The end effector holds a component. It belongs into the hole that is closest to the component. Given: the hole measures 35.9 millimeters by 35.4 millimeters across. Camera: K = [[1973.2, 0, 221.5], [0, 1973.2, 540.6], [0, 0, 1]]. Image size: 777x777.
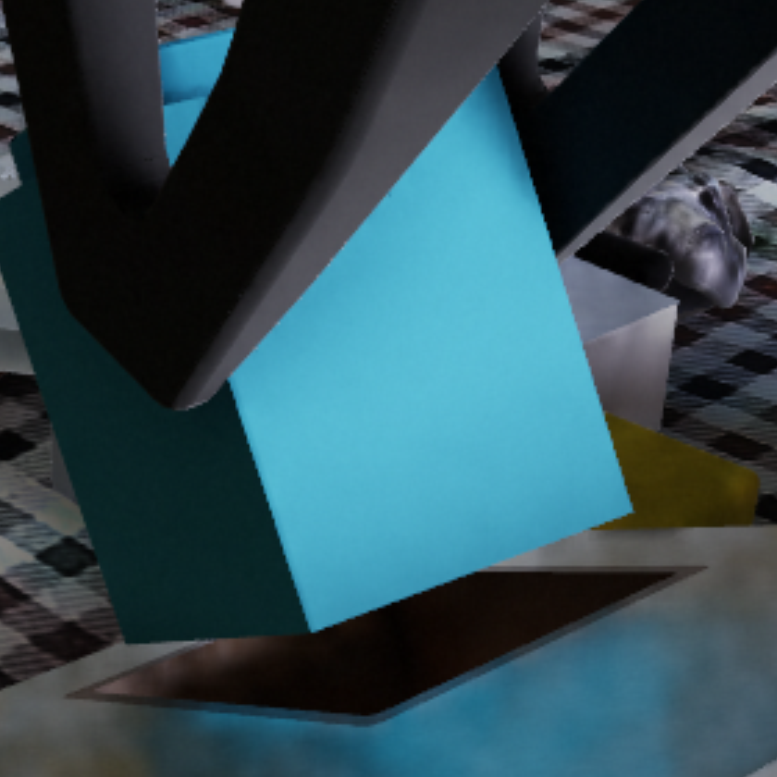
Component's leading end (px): (370, 583)
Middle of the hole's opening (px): (379, 633)
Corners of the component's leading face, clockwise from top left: (118, 651), (415, 540), (641, 509), (311, 638)
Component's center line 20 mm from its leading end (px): (299, 348)
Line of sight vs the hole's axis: 77 degrees
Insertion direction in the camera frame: [0.22, 0.96, 0.16]
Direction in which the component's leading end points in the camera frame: [0.29, 0.95, 0.07]
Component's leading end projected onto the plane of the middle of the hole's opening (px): (381, 631)
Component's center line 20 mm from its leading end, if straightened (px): (317, 344)
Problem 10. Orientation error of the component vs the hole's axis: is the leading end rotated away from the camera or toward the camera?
Toward
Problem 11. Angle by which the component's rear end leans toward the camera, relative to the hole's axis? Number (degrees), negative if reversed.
-5
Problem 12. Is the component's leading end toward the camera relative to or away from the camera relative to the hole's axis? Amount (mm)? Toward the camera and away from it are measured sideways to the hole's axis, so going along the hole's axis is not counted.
Away, 0.2 mm
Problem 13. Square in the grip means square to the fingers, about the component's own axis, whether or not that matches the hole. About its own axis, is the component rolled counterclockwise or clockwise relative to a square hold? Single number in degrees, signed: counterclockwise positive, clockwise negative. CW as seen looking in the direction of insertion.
-7
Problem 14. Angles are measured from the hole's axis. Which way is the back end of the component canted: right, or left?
It's canted left.
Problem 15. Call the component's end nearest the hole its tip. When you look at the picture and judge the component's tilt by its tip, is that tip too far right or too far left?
The tip is too far right.
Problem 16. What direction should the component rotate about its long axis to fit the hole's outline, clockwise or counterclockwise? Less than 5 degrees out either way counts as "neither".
Counterclockwise
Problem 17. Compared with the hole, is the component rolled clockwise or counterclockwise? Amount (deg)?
Clockwise, 8 degrees
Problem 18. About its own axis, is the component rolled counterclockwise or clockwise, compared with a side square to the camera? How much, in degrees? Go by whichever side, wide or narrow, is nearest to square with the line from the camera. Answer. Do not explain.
Counterclockwise, 32 degrees
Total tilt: 6 degrees
